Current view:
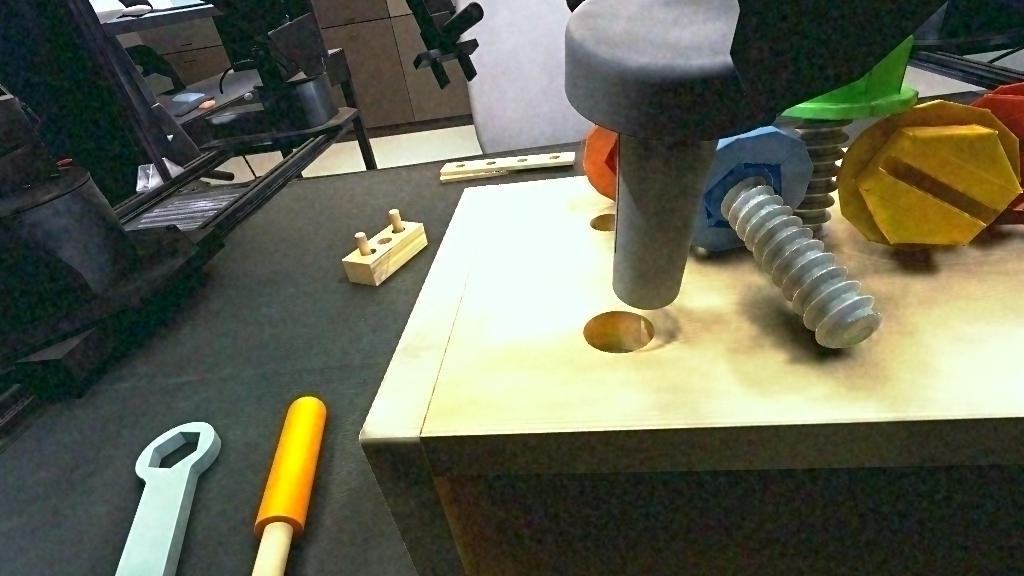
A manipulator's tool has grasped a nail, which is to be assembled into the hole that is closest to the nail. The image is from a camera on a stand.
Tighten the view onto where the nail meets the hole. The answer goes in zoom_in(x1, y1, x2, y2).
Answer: zoom_in(380, 0, 830, 450)
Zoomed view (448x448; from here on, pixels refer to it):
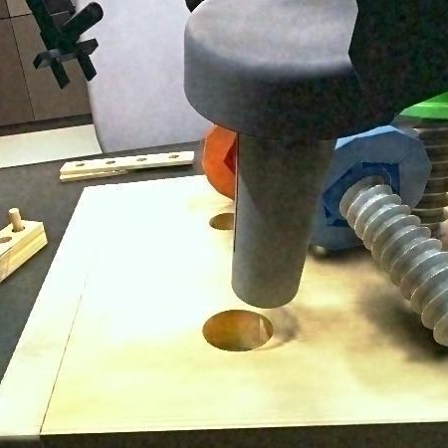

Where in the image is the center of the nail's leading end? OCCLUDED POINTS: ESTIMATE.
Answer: [264, 284]

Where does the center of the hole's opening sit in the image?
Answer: [237, 329]

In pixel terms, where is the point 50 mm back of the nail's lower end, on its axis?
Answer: [297, 49]

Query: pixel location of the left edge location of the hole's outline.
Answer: [202, 329]

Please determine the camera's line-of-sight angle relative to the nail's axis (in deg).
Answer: 43°

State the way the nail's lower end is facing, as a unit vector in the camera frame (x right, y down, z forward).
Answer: [0.09, 0.67, 0.74]

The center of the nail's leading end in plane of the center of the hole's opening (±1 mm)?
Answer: no

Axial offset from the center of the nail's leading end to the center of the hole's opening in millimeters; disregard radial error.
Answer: 9.7 mm

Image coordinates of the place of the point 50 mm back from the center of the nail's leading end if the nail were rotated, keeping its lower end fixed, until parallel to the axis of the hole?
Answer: [261, 28]

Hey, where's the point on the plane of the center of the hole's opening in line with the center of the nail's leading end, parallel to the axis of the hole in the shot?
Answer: [264, 320]

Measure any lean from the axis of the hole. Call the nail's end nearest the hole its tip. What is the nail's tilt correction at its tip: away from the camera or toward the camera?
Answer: The tip needs 15° toward the camera.

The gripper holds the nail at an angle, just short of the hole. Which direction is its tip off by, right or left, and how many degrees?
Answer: Left, 5 degrees

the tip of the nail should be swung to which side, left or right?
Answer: right

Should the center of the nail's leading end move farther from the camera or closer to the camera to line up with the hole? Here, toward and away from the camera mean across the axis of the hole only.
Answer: closer

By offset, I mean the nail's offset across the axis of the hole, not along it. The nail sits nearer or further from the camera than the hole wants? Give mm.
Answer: Further, 3.0 mm.
